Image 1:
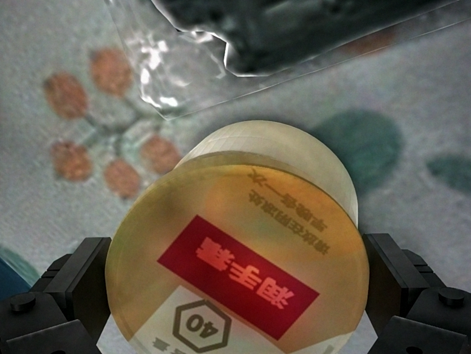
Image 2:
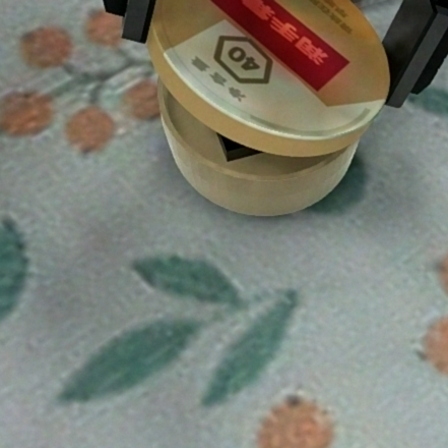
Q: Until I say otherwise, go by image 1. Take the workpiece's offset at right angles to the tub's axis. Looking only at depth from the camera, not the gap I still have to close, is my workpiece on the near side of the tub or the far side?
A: It's on the near side.
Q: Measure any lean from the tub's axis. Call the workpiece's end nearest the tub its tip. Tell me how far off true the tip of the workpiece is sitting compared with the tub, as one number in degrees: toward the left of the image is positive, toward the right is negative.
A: 13°
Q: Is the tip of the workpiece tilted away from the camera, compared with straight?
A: Yes
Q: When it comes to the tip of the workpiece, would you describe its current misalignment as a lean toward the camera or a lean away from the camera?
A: Away
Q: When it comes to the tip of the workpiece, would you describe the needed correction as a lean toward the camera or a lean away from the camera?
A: Toward
